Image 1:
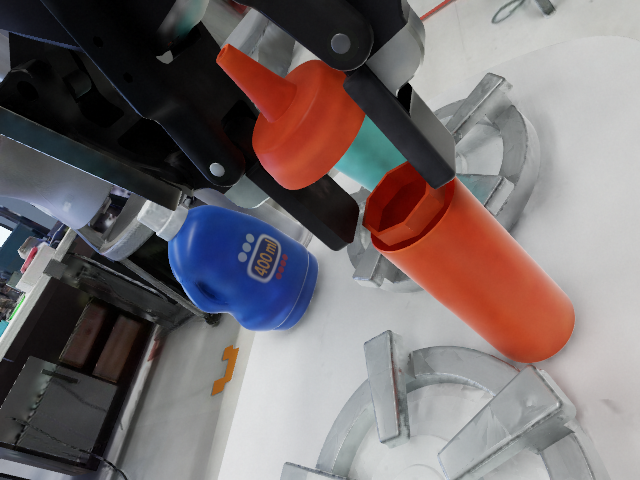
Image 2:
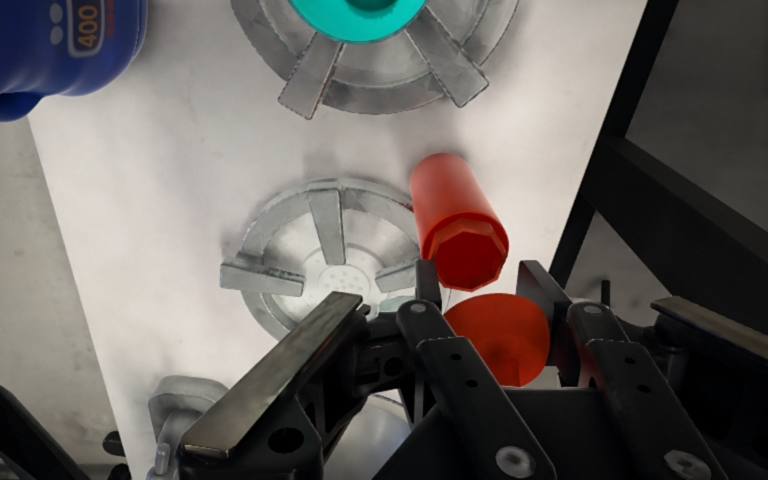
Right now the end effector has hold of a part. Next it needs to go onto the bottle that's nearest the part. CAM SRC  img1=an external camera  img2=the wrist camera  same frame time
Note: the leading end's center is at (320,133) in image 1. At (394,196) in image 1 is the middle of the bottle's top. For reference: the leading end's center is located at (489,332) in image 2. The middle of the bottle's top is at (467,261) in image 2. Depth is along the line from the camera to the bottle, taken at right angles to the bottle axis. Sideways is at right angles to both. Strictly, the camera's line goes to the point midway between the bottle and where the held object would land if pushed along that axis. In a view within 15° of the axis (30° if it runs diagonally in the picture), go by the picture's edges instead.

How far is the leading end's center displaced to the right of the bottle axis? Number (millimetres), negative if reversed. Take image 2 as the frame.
1.7
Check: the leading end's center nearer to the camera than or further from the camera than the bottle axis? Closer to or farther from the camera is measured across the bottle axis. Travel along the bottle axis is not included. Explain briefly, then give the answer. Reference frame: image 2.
Image 2: leading end at (489,332), bottle at (467,261)
Image 1: leading end at (320,133), bottle at (394,196)
Let g be the gap along the axis, d the offset away from image 2's camera, and s the offset to the right in image 2
s ≈ 1.7 mm
In image 2 it looks 23.3 mm out along the axis: 0.56 g + 0.83 d - 0.01 s = 23.3
In image 1 it looks 26.5 mm out along the axis: 0.85 g - 0.52 d - 0.12 s = 26.5
Solving: g = 34.4 mm, d = 4.9 mm
Answer: Further
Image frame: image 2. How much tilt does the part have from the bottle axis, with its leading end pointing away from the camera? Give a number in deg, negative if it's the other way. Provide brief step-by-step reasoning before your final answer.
Leading end at (489,332)
10 mm back along its center line: (495,358)
If it were straight, that would be at (495,355)
The difference has a component of 3.2 px further from the camera
At about 2.45 px/mm, that's 3.2 / 2.45 = 1.3 mm
Its tail end leans asin(1.3 / 10) = 7° that way, so its leading end points nearer to the camera
Answer: -7
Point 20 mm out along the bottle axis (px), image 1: (350,160)
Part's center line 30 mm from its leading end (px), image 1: (226,64)
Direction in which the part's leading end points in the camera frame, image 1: [0.73, 0.40, 0.56]
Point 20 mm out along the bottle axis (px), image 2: (474,293)
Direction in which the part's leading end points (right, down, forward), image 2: [0.01, -0.61, 0.79]
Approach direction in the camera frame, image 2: [0.04, -0.50, 0.86]
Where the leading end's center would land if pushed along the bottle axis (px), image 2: (474,271)
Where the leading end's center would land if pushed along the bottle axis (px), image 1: (403,200)
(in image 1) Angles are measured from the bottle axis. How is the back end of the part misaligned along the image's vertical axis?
Tilted down
